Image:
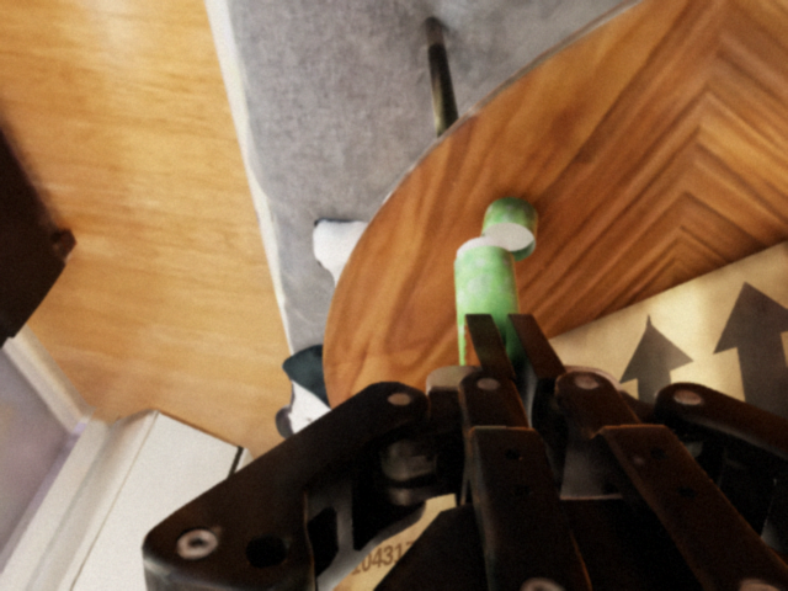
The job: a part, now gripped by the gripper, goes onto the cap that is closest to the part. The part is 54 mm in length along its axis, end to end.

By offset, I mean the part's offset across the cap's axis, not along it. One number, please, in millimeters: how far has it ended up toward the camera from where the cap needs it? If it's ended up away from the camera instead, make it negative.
+10.2 mm
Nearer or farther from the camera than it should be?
nearer
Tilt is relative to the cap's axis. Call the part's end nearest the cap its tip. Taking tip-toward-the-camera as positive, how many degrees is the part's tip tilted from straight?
10 degrees
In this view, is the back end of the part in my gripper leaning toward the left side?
No
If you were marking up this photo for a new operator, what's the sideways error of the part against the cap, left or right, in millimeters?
Left, 7.5 mm
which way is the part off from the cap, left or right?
left
